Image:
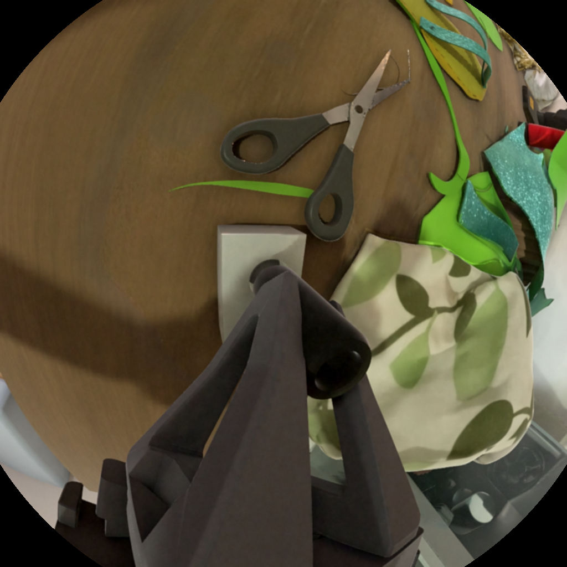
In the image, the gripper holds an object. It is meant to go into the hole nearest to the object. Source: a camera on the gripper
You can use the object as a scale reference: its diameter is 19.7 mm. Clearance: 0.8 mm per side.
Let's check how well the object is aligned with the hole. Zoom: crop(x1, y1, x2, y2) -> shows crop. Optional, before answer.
crop(120, 170, 380, 430)
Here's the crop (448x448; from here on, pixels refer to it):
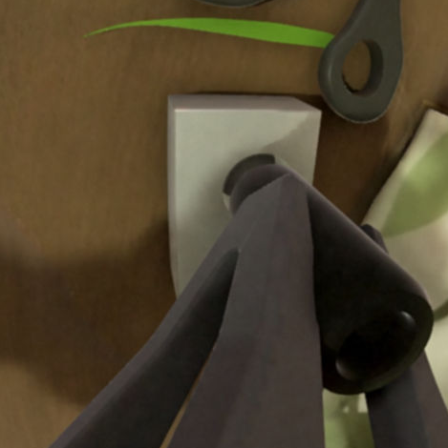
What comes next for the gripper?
Swing the object's tail end 2 deg right and 4 deg down in the image, pivoting on its leading end. Shift the object 3 mm right and 4 mm down in the image. Then slide it straight in.
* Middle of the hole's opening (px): (259, 189)
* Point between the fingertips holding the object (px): (314, 211)
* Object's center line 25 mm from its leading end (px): (302, 247)
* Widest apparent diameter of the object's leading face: 79 px
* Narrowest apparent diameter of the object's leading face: 71 px
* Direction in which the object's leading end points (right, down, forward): [-0.30, -0.34, 0.89]
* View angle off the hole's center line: 29 deg
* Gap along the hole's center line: 16 mm
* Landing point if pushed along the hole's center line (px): (249, 176)
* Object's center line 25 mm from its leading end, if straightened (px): (306, 254)
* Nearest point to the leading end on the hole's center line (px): (278, 214)
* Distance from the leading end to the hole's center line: 5 mm
